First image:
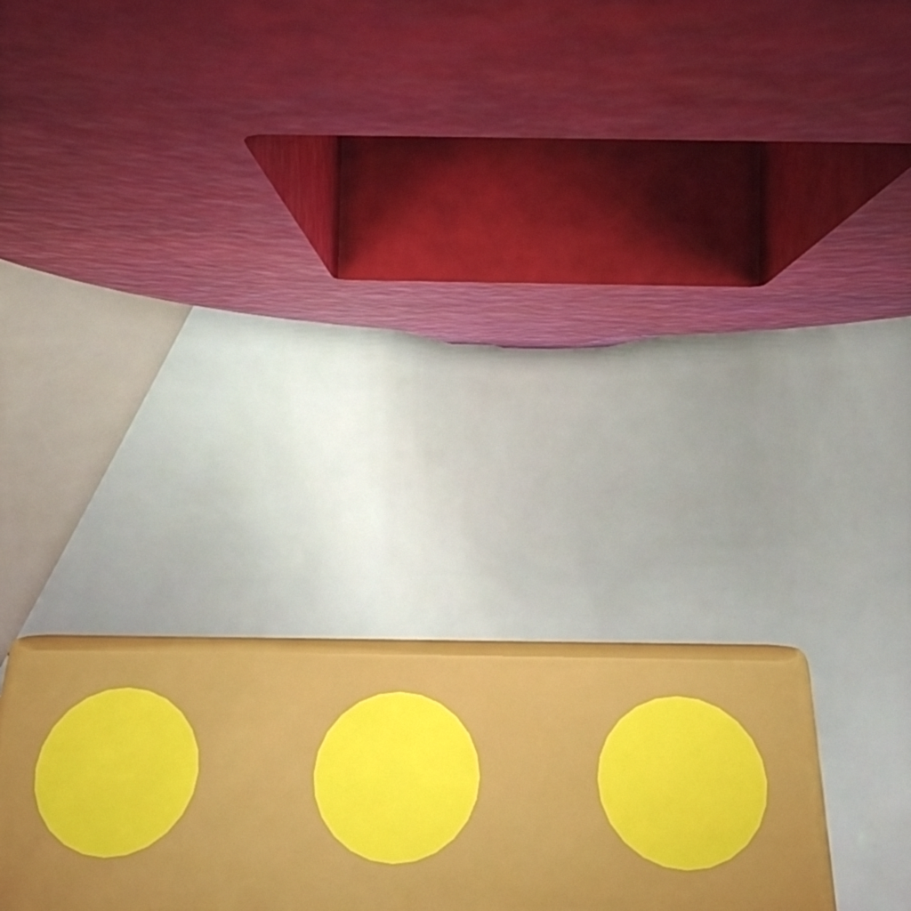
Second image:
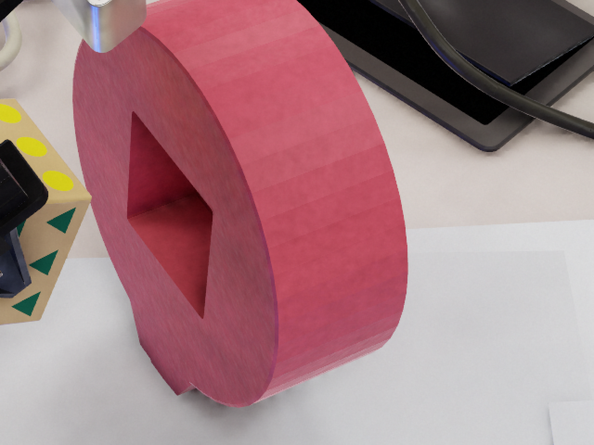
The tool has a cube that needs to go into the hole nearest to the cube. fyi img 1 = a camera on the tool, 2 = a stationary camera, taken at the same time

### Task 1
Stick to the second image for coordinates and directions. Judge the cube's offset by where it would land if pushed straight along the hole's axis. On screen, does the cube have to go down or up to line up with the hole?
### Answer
Down
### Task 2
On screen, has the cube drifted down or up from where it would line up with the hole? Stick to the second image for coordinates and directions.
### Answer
Up
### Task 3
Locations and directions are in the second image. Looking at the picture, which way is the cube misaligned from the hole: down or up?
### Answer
Up
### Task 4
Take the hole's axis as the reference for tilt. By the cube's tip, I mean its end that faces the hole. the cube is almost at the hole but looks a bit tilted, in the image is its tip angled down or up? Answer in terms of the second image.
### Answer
its tip is angled down.
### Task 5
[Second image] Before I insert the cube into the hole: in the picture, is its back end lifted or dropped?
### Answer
Lifted
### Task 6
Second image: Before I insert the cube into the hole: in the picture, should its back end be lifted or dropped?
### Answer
Dropped
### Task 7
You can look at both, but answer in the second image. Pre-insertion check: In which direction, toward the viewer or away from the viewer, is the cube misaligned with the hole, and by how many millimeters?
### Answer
Toward the viewer, 3.4 mm
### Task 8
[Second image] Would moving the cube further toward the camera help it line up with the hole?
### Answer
No
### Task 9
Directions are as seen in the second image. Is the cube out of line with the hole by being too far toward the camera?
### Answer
Yes
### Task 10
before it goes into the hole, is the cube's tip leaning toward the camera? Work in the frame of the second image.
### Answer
no
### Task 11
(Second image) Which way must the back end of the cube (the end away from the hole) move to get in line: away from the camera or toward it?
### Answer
Away from the camera
